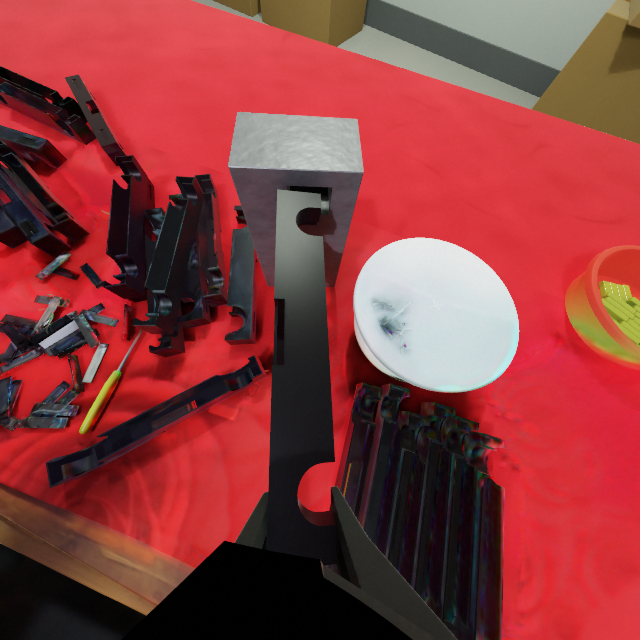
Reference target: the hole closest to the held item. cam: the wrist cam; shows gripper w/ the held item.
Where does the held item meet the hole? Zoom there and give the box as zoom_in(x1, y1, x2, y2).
zoom_in(150, 120, 370, 340)
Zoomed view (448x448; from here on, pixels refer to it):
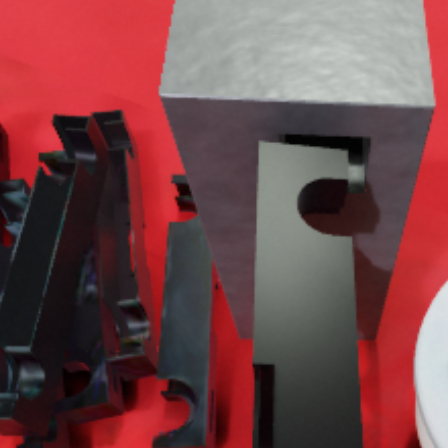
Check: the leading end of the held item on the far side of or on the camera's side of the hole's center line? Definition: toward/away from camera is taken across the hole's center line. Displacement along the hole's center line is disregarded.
camera's side
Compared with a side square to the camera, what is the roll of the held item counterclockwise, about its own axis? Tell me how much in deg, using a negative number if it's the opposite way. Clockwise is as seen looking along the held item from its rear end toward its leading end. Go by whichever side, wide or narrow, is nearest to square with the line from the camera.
-4
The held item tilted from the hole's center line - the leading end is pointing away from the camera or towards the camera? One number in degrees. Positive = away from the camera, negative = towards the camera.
-1
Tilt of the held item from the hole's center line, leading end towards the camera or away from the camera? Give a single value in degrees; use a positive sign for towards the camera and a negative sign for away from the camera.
1
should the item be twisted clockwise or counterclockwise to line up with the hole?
counterclockwise
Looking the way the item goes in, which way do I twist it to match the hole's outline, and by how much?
Counterclockwise, 5°
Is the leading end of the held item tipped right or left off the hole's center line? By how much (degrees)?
1° left
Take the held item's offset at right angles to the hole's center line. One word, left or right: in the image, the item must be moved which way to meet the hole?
right
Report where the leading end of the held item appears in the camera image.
(301, 172)
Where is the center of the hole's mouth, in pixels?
(324, 165)
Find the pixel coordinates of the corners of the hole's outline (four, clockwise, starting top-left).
(278, 133), (371, 137), (364, 193), (283, 190)
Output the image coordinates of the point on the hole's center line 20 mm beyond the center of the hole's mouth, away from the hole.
(324, 208)
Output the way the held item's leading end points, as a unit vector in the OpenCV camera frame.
[-0.04, -0.94, 0.33]
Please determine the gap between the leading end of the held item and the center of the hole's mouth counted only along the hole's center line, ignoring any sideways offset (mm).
11.4
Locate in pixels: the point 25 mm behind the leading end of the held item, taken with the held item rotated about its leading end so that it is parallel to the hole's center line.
(300, 230)
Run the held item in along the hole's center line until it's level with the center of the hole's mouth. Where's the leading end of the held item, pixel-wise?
(302, 147)
